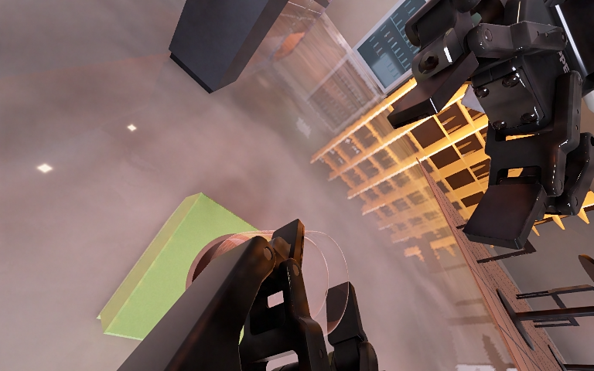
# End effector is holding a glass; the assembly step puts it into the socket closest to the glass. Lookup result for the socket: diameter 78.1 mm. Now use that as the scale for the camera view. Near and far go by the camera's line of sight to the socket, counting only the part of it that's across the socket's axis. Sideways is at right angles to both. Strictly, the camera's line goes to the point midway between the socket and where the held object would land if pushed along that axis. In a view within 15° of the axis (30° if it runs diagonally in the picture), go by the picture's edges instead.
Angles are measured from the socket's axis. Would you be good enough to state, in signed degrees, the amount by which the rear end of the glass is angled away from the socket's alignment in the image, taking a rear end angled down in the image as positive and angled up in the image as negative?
-4°
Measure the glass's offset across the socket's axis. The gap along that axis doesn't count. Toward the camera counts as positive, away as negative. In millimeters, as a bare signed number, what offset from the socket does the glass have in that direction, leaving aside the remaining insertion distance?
4.9
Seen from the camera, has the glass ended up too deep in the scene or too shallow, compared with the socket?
Too shallow
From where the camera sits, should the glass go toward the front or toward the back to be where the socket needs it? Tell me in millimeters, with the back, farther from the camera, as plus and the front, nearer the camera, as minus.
+4.9 mm
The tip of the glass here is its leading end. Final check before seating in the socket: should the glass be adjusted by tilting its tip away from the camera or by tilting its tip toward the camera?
It should be adjusted by tilting its tip 5° toward the camera.
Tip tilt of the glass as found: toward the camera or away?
As found, the tip is tilted 5° away from the camera.
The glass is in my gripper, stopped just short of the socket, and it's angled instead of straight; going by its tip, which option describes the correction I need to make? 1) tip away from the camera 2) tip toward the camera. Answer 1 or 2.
2
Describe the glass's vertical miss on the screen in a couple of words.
Too far up
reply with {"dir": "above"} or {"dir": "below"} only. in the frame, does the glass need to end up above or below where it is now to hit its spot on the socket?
{"dir": "below"}
